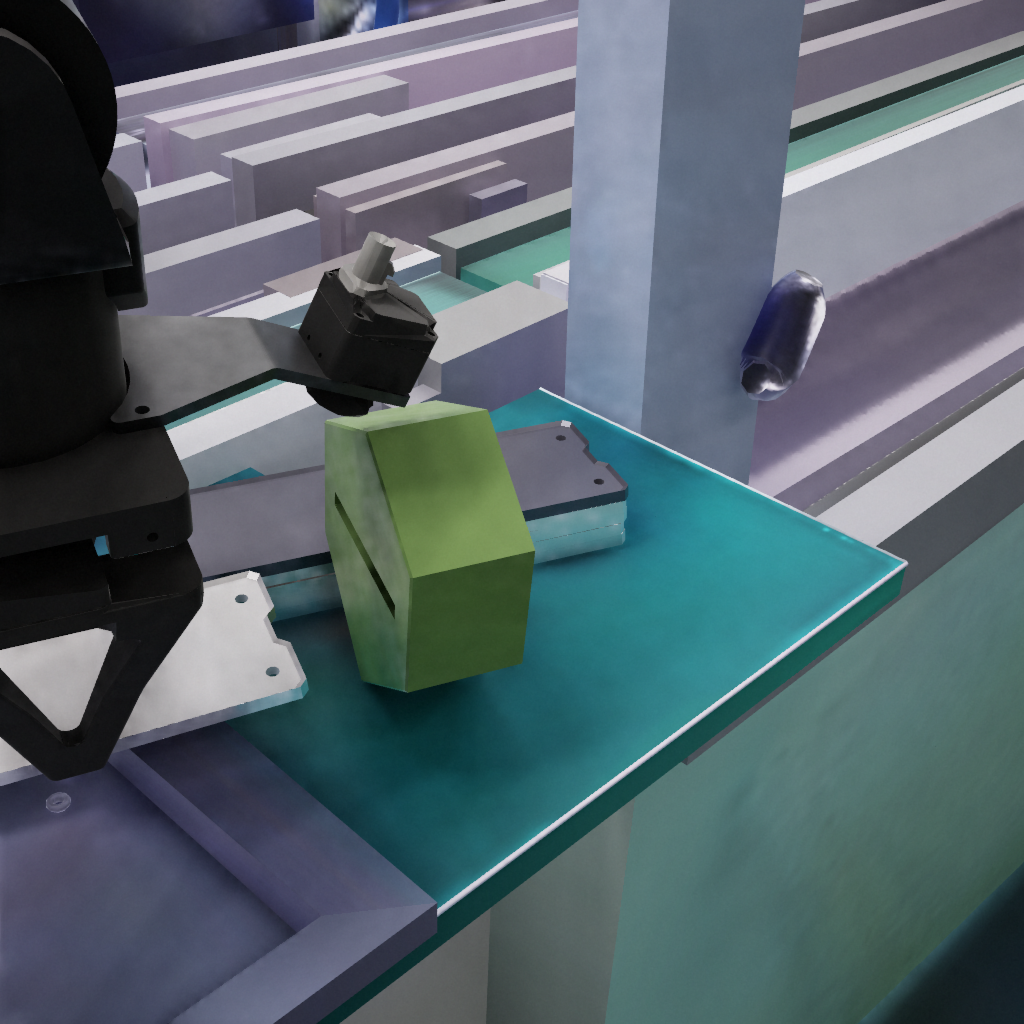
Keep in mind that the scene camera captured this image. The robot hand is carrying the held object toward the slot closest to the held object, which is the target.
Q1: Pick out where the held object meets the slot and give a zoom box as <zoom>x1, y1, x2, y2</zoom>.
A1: <zoom>0, 310, 600, 910</zoom>
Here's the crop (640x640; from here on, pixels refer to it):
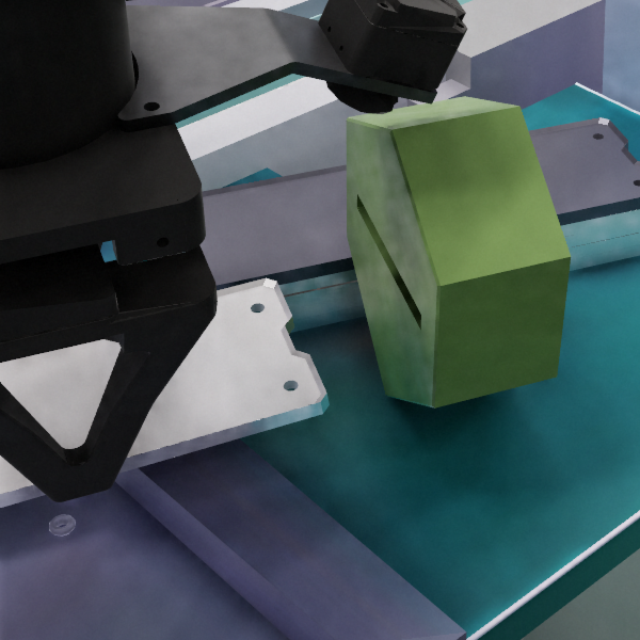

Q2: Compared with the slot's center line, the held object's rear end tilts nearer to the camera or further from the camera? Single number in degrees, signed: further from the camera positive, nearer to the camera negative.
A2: 2

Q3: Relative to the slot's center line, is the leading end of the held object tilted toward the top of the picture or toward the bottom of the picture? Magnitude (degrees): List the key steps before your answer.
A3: Leading end at [302, 340]
50 mm back along its center line: [118, 390]
If it were straight, that would be at [116, 383]
The difference has a component of 7.8 px toward the bottom of the picture
At about 3.83 px/mm, that's 7.8 / 3.83 = 2.0 mm
Its rear end leans asin(2.0 / 50) = 2° that way, so its leading end points toward the top of the picture
Final answer: up, 2°

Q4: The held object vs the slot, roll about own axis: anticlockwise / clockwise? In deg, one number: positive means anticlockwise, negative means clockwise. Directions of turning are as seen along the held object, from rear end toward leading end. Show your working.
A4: Across its leading end, its midline runs from [277, 283] to [330, 402]
Matched to the slot, that would run from [277, 283] to [330, 402]
So it's rolled about 0°
Final answer: 0

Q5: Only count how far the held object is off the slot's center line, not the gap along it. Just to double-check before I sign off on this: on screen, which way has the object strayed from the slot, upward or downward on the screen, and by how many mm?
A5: Downward, 16.5 mm

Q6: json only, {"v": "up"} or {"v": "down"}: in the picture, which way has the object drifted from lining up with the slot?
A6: {"v": "down"}

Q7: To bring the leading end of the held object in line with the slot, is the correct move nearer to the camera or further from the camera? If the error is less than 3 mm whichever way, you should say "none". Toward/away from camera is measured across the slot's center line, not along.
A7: nearer

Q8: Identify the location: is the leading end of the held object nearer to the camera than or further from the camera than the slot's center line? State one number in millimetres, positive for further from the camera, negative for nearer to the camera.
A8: 17.8

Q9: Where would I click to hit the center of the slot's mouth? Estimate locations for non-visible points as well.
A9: [387, 258]

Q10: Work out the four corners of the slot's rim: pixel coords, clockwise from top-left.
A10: [357, 192], [421, 315], [421, 330], [357, 207]

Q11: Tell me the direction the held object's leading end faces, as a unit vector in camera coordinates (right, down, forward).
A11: [0.91, -0.24, 0.33]

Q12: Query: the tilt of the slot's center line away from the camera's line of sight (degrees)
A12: 75°

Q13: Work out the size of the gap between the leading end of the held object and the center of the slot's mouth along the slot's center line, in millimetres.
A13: 23.6 mm

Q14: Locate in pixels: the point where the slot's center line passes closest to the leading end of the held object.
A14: [302, 277]

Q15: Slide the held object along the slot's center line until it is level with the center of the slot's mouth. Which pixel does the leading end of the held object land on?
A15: [384, 321]
